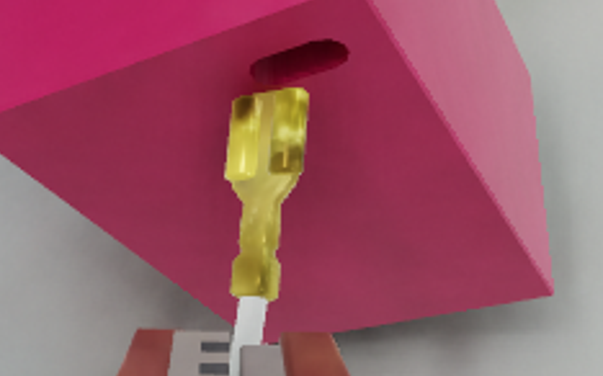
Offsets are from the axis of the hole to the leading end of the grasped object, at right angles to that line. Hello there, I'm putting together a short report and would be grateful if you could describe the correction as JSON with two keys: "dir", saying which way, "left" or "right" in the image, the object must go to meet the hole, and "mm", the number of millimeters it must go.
{"dir": "right", "mm": 2.3}

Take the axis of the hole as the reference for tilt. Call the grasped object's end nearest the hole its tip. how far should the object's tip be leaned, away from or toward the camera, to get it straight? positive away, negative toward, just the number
+11.9°

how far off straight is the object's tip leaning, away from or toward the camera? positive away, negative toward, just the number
-11.9°

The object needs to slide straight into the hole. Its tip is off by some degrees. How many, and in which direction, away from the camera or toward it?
11.9 degrees, toward the camera.

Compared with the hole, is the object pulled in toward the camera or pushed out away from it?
Pushed out

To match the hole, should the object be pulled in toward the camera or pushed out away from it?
Pulled in
